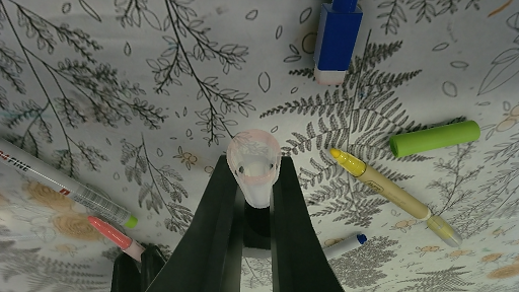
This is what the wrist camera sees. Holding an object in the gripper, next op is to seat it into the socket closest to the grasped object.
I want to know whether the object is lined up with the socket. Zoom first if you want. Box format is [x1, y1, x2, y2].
[180, 110, 320, 250]
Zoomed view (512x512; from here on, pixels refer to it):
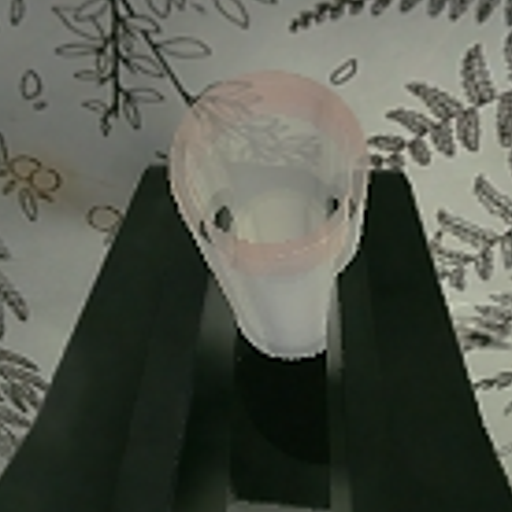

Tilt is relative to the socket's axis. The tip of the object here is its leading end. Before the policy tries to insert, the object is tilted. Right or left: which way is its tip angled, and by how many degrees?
Right, 12 degrees

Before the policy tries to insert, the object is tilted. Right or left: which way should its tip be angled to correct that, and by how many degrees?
Left, 12 degrees

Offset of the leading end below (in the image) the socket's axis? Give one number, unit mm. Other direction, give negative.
-6.5

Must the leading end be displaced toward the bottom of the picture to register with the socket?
Yes

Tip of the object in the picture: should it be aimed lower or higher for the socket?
lower

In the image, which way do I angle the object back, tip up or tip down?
Tip down

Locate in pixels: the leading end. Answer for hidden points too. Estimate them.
[291, 300]

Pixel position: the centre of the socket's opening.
[325, 373]

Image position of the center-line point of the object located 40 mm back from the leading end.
[269, 166]

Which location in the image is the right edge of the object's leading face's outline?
[350, 301]

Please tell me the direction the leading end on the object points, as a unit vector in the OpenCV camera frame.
[0.03, 0.35, 0.94]

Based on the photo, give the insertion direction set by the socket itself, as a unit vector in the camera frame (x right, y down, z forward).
[-0.18, 0.42, 0.89]

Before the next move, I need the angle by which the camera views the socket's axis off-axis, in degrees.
17°

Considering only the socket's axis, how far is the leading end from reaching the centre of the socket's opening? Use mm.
1.5 mm

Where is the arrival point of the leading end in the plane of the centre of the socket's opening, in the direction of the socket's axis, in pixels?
[289, 305]
